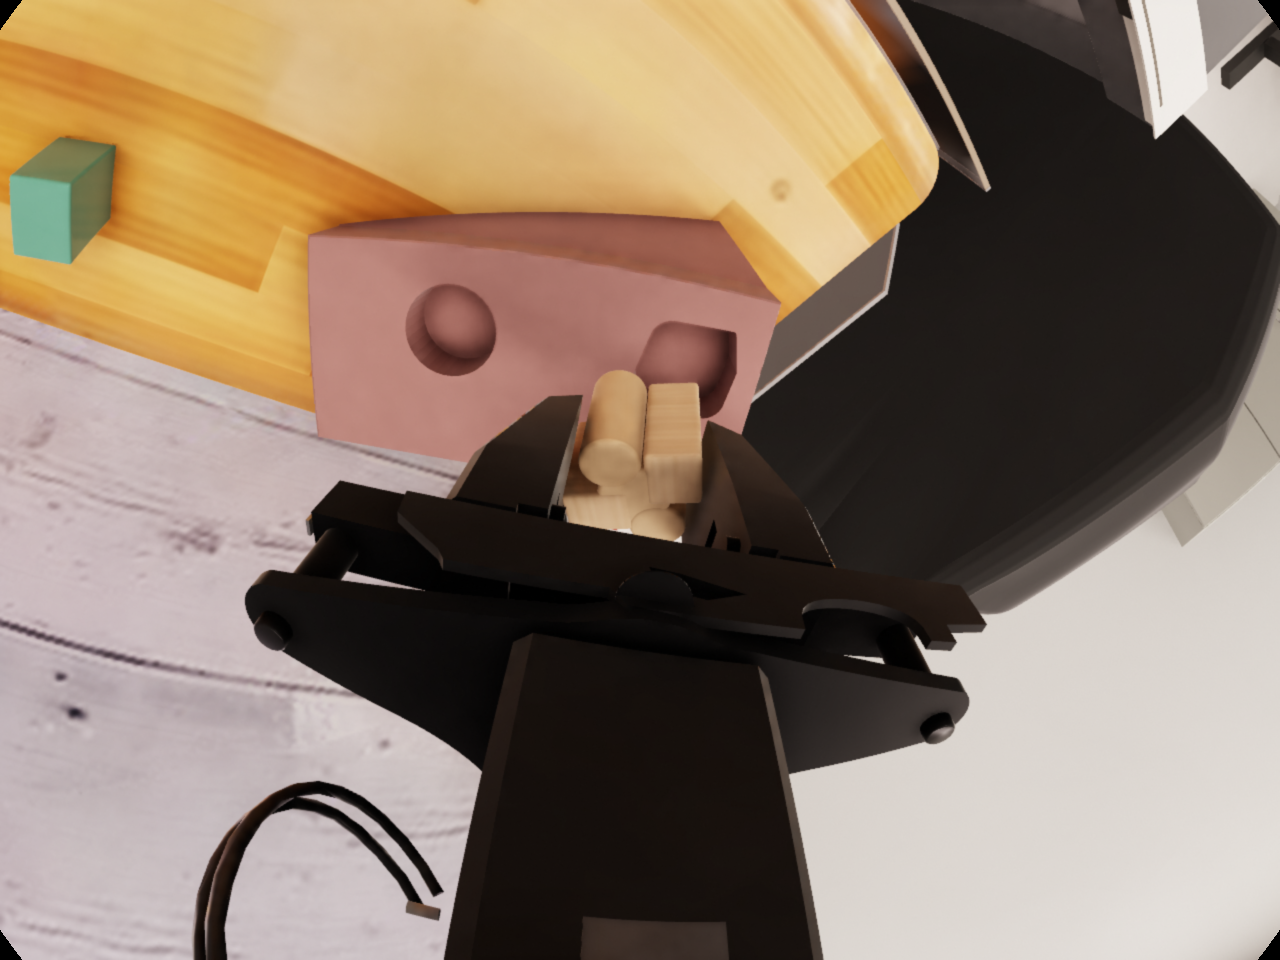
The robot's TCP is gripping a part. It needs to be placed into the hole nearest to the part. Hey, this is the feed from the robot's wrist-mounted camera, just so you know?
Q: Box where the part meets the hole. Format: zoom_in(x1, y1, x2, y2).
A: zoom_in(500, 200, 820, 520)
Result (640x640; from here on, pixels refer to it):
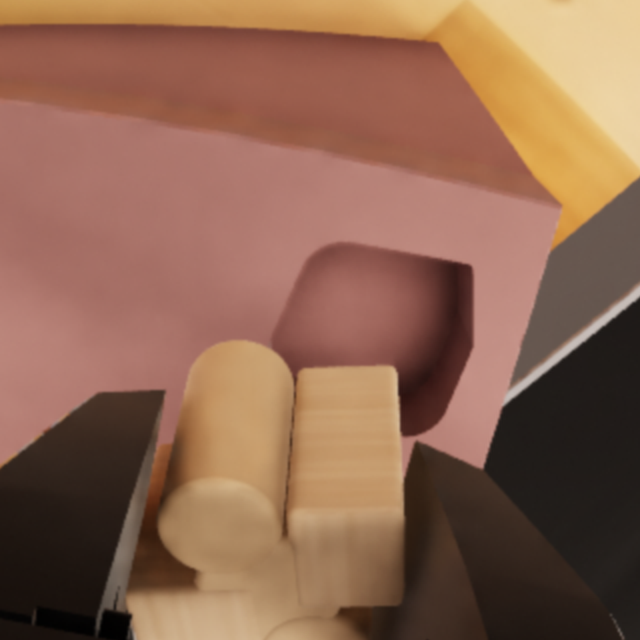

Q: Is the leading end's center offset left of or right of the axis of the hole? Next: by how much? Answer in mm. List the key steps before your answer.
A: Leading end at [278, 440], hole at [372, 340]
Gap along the axis ≈ 31.2 mm
Pushed straight in, it lands at [279, 345]
Its miss has a component of 92.2 px left
Scale that way ≈ 6.92 px/mm
Offset = 92.2 / 6.92 = 13.3 mm
Answer: left, 13.3 mm

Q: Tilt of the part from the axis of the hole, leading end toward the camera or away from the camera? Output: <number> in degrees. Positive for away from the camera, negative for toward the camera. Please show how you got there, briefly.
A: If it were straight, the part would be seen about 26° from end-on
It's seen about 36° from end-on
Its tail end leans 36 - 26 = 10° away from the camera, so its leading end points toward the camera
Answer: -10

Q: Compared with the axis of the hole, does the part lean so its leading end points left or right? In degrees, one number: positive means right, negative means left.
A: 4
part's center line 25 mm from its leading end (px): [264, 586]
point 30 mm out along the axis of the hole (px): [389, 429]
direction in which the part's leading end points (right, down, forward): [0.06, -0.67, 0.74]
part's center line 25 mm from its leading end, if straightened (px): [277, 552]
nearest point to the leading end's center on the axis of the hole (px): [390, 434]
